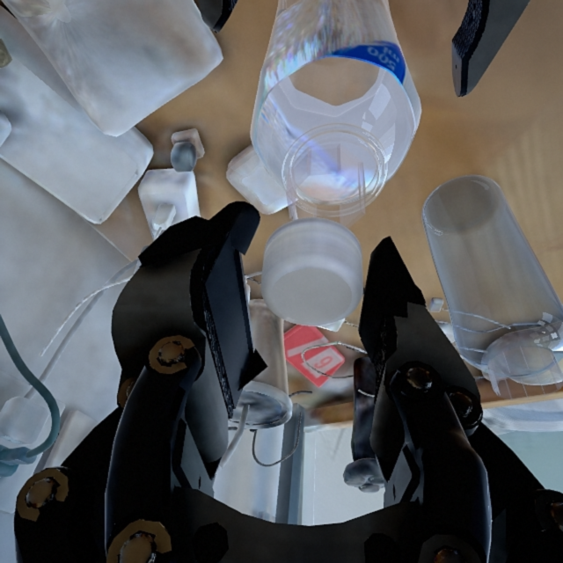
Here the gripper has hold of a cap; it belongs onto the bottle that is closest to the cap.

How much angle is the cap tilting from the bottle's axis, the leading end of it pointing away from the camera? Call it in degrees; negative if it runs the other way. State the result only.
1
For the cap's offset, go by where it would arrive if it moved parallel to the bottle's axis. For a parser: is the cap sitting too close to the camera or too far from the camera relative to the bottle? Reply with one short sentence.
It is too far from the camera.
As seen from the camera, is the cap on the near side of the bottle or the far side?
far
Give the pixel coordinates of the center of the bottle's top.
(326, 203)
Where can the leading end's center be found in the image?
(312, 255)
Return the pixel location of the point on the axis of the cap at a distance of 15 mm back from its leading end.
(311, 290)
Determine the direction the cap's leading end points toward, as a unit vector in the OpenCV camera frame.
[0.07, -0.72, 0.69]
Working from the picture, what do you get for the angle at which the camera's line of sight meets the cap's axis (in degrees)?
43 deg
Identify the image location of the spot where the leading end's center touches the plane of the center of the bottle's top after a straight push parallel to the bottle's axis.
(313, 240)
